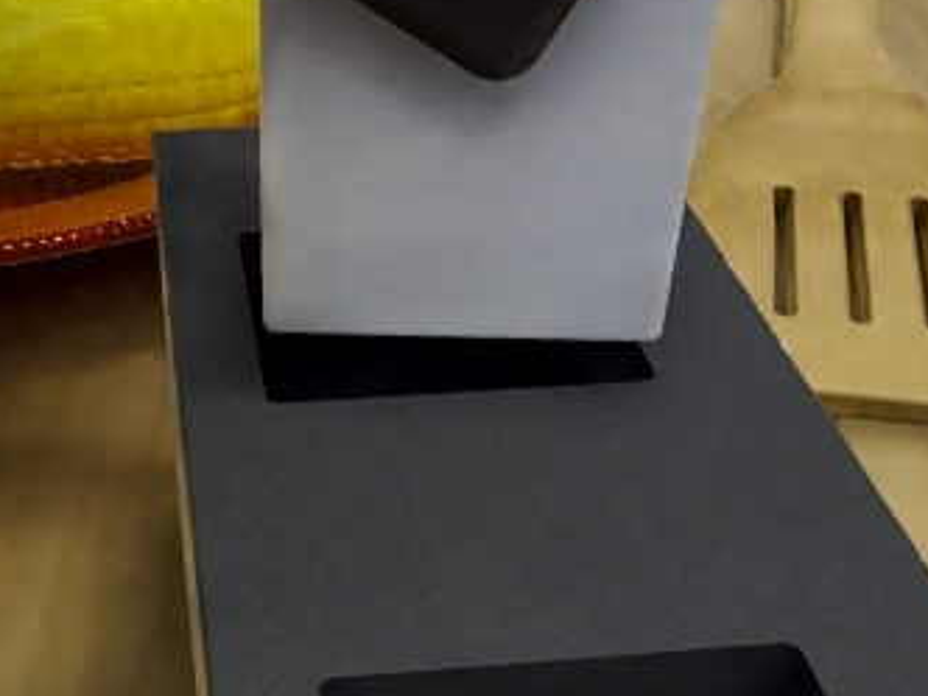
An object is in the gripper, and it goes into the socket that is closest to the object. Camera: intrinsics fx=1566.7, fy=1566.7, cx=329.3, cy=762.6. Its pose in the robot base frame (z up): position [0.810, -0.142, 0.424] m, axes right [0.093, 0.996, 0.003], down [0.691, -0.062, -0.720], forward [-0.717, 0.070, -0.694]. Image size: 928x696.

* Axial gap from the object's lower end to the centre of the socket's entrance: 0.0051 m
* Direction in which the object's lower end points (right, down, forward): [-0.02, 0.72, 0.69]
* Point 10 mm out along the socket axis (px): (438, 203)
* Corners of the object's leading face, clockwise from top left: (278, 176), (618, 184), (661, 345), (262, 335)
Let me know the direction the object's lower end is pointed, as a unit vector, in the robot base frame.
[0.01, -0.01, -1.00]
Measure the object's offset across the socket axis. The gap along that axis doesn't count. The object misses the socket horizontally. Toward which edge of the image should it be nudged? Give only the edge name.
left
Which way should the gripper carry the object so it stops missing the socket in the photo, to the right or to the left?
It should carry it to the left.
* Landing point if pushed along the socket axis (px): (451, 302)
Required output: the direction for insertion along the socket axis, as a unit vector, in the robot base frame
[0.00, 0.00, -1.00]
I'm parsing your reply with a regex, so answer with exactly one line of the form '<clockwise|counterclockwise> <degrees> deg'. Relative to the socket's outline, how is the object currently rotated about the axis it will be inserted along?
clockwise 8.1 deg
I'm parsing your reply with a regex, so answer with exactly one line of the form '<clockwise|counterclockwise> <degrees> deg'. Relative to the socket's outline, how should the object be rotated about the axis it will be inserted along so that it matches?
counterclockwise 8.1 deg
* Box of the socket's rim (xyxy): [236, 215, 659, 404]
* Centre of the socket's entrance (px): (433, 301)
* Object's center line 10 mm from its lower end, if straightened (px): (461, 151)
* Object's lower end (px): (454, 254)
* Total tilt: 0.8°
